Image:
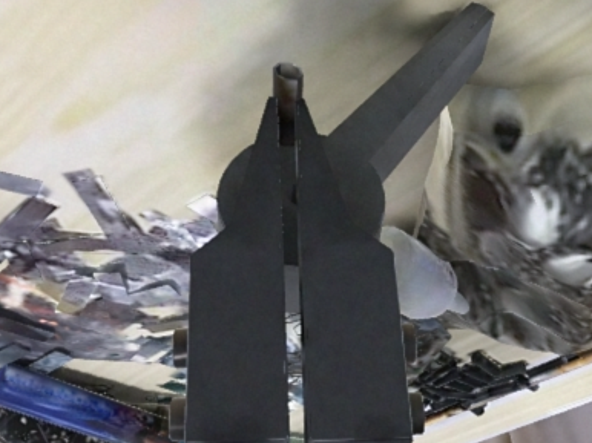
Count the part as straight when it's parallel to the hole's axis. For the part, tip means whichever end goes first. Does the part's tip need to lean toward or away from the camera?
It needs to lean away from the camera.

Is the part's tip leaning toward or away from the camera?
It's leaning toward the camera.

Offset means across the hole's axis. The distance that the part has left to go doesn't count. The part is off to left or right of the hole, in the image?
Left

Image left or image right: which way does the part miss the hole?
Image left

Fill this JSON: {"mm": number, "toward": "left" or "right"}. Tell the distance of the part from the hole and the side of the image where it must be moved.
{"mm": 3, "toward": "right"}

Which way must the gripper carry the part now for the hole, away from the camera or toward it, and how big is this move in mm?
Away from the camera, 1 mm.

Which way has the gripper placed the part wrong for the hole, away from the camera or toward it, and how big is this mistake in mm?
Toward the camera, 1 mm.
